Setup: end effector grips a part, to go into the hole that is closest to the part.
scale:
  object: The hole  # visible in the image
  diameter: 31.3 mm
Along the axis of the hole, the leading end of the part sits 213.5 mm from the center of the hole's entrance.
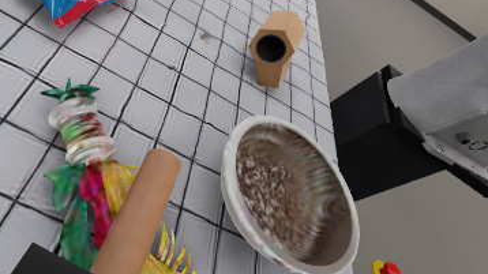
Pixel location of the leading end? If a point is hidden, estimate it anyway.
(163, 159)

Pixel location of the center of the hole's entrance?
(270, 48)

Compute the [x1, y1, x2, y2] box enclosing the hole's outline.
[256, 35, 284, 61]

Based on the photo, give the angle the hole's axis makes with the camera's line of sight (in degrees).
28°

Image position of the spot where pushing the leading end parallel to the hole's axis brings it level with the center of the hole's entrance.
(254, 40)

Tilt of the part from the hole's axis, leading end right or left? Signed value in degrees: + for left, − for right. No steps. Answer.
9

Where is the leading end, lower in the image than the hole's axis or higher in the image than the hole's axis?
higher

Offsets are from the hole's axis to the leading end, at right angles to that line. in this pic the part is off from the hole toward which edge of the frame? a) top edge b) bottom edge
a

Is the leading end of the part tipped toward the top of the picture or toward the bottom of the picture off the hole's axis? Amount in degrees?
up, 8°

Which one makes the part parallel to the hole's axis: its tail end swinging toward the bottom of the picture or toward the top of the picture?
up
